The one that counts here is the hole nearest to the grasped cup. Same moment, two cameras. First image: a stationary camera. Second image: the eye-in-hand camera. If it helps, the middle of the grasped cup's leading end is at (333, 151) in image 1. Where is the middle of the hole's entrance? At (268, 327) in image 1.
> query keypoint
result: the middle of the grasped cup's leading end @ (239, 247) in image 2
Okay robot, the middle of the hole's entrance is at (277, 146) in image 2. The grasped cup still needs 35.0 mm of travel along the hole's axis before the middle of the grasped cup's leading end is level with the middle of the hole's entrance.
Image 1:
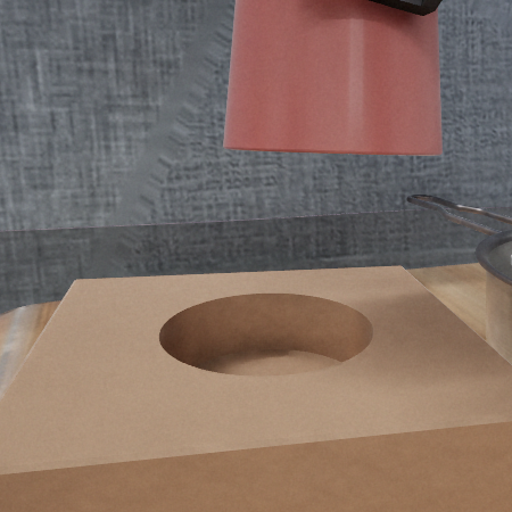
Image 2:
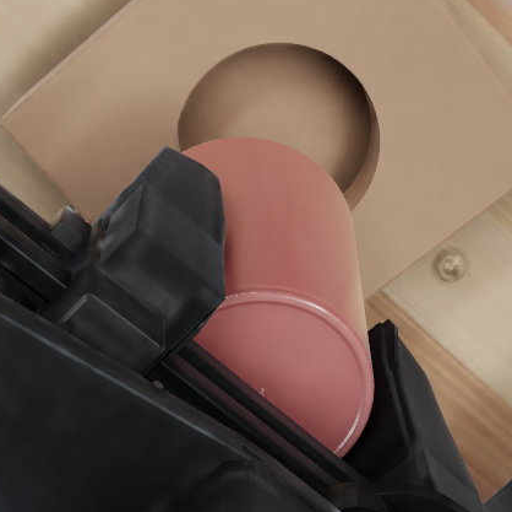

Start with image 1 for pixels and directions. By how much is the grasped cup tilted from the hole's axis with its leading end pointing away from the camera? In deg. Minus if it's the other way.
-5
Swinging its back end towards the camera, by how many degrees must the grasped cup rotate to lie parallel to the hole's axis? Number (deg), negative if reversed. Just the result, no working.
5
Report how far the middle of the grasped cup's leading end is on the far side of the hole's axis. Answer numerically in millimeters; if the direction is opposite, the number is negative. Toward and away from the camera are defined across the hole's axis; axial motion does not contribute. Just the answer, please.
4.7
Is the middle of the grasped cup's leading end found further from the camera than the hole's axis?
Yes
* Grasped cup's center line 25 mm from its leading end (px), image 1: (336, 15)
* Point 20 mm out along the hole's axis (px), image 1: (267, 231)
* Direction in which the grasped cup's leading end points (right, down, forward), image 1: [-0.03, 0.98, 0.21]
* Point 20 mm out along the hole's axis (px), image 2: (282, 170)
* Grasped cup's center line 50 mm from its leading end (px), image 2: (257, 386)
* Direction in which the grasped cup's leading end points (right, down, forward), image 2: [-0.03, -0.41, 0.91]
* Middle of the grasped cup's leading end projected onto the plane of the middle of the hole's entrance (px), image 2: (236, 194)
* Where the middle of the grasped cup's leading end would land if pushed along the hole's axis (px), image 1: (329, 319)
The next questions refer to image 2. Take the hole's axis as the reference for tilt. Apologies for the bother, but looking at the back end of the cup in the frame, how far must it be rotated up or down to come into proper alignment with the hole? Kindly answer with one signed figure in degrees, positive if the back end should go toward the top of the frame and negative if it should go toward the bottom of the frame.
+4°
